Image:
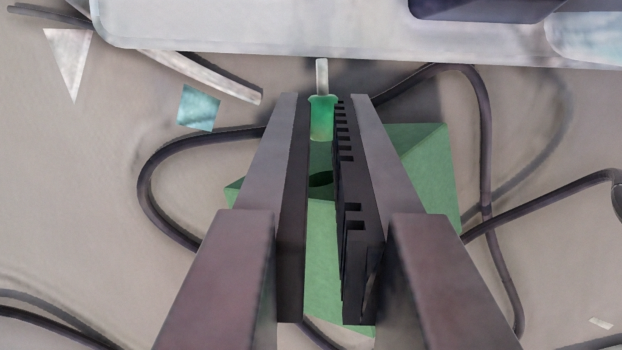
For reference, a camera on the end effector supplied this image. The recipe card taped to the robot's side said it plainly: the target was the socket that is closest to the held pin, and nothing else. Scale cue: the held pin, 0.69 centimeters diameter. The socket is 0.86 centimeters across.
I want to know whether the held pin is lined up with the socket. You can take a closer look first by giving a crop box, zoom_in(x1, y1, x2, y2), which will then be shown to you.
zoom_in(250, 30, 460, 240)
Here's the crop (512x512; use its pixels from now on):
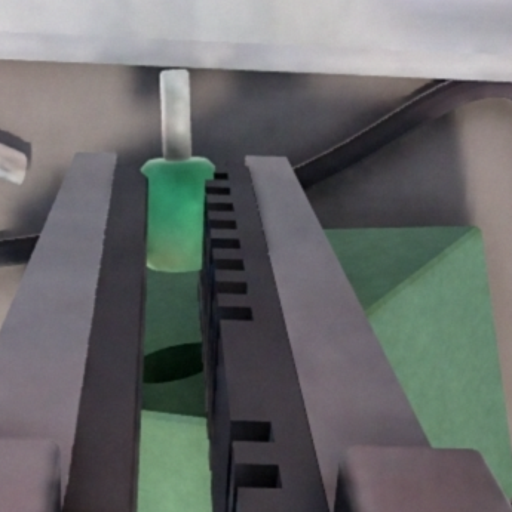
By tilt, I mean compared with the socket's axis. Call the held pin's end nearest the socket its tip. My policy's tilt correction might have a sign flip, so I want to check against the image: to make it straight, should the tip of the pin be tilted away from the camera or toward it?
The tip should be tilted away from the camera.
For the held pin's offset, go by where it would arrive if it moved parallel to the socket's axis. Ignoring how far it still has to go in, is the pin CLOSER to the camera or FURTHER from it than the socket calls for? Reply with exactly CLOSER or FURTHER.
FURTHER
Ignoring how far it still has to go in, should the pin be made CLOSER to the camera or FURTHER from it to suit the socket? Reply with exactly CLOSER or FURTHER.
CLOSER
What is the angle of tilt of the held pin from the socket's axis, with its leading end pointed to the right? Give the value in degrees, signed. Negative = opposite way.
-11
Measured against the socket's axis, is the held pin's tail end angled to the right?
Yes
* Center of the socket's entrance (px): (174, 362)
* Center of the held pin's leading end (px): (180, 264)
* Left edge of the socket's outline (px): (126, 374)
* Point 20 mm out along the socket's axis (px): (119, 140)
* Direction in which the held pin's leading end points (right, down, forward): [0.04, 0.96, 0.29]
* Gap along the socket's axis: 0.77 cm
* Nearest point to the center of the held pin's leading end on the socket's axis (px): (154, 280)
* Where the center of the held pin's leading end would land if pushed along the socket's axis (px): (199, 344)
